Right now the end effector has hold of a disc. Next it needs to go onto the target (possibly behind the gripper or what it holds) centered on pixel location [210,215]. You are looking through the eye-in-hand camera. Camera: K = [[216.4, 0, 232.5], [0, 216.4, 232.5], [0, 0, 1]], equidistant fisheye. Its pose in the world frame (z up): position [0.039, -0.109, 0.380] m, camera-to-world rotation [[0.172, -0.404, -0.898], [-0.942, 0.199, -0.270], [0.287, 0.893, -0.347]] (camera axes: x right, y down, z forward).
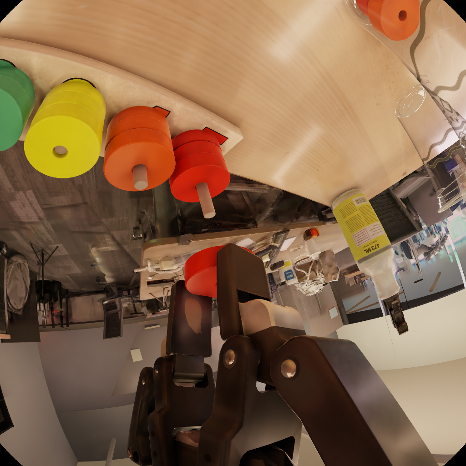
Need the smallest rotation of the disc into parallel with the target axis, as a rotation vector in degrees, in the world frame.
[10, -15, 0]
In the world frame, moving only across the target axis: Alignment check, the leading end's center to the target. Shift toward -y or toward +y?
-y
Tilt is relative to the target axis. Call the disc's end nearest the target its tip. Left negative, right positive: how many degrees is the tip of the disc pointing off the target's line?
7°
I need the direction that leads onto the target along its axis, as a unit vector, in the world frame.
[0.00, 0.00, -1.00]
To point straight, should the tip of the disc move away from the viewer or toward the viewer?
toward
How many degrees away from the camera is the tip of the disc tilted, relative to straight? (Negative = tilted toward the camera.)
16°
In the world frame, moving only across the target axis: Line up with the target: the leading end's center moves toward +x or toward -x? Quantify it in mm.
-x, 1.6 mm
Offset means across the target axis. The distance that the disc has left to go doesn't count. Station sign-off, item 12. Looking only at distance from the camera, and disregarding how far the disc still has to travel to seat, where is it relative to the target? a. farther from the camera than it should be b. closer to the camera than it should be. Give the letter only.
b
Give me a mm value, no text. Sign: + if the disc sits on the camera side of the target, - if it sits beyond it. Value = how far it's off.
2.0
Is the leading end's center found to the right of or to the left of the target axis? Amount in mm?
Left, 1.8 mm
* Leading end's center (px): [220, 265]
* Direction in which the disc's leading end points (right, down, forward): [-0.16, -0.78, 0.60]
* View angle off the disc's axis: 61 deg
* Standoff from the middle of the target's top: 29.4 mm
